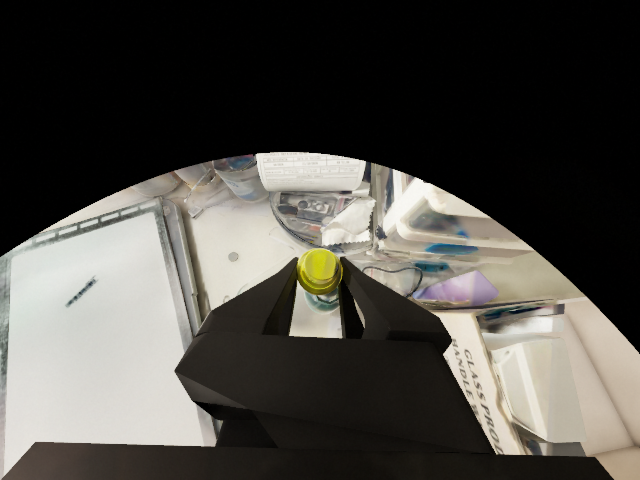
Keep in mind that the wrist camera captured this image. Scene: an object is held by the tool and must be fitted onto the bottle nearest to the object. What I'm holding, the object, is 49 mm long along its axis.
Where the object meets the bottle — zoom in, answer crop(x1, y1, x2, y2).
crop(260, 210, 370, 320)
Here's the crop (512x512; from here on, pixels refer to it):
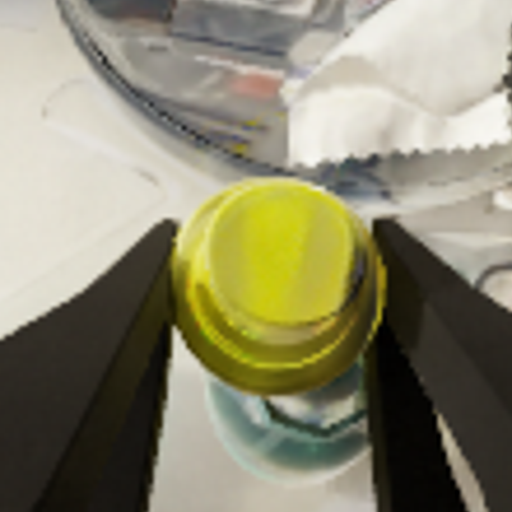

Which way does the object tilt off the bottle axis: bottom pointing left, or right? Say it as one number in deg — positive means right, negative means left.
1

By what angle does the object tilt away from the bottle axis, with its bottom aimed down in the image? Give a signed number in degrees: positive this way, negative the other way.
-5

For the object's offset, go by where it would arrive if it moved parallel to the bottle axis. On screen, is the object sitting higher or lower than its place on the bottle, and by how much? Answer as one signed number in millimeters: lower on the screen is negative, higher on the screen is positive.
+8.1 mm
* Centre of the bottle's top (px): [319, 361]
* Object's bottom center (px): [270, 300]
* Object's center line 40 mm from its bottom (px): [282, 266]
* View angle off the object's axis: 6°
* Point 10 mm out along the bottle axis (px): [325, 353]
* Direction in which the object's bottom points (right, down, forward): [-0.04, 0.27, 0.96]

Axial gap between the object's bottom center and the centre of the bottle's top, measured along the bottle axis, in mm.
Unclear when looking along the axis: probably 7 to 23 mm. A side view would help.
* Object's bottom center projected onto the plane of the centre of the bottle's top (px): [267, 310]
